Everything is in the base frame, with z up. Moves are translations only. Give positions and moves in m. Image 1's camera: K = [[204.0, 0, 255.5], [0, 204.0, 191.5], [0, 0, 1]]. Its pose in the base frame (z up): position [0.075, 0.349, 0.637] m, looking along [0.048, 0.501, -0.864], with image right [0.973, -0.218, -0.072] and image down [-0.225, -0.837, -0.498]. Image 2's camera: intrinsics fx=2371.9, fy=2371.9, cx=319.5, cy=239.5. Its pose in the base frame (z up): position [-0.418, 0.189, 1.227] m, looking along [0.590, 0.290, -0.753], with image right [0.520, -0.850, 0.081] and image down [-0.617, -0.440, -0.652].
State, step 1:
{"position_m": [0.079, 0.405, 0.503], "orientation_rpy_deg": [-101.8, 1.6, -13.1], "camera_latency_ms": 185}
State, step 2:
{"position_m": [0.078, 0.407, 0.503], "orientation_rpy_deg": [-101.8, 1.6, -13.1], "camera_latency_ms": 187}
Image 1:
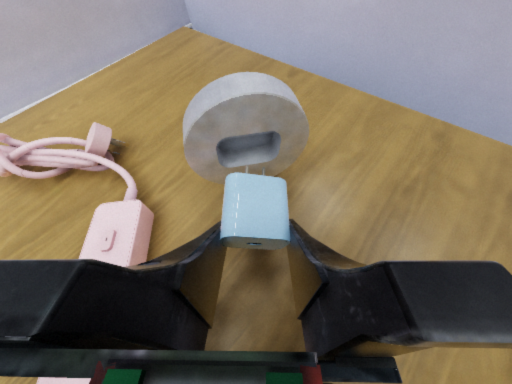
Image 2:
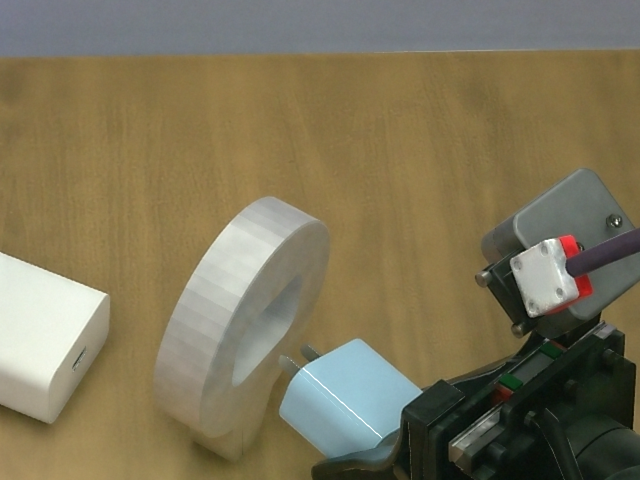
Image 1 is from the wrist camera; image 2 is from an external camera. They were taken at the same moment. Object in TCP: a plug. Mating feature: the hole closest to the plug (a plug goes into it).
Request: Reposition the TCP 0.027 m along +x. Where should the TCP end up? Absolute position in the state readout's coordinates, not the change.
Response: [0.105, 0.407, 0.503]

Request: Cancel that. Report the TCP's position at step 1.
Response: [0.079, 0.405, 0.503]
